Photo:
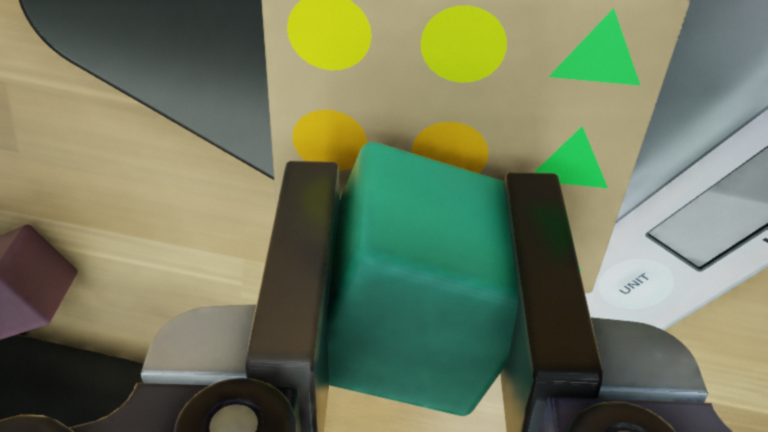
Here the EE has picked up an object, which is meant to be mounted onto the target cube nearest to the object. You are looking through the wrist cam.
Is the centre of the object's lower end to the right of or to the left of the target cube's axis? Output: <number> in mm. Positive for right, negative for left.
-4
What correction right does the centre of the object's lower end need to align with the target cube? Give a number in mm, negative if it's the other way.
4
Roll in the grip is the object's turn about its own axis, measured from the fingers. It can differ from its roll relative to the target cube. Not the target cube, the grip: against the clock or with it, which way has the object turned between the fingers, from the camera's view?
with
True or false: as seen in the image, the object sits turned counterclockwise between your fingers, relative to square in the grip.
False
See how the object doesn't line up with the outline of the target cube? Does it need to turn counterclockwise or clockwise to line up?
counterclockwise
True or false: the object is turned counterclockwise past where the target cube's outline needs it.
False
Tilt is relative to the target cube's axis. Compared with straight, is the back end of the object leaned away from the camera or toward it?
Toward the camera
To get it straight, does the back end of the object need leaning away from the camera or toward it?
Away from the camera
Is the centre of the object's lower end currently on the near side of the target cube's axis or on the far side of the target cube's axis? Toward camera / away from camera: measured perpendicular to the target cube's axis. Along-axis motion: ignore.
Far side
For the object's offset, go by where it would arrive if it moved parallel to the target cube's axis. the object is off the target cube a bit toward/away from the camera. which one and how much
away, 10 mm
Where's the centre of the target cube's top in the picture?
(449, 153)
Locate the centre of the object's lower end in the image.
(416, 221)
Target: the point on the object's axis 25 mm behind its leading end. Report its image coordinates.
(419, 344)
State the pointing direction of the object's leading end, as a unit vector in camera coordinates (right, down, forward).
[0.02, -0.64, 0.77]
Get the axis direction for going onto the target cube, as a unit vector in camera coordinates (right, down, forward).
[0.11, -0.66, 0.74]
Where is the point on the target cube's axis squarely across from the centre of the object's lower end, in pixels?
(448, 175)
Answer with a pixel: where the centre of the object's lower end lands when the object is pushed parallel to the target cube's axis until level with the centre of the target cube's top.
(418, 199)
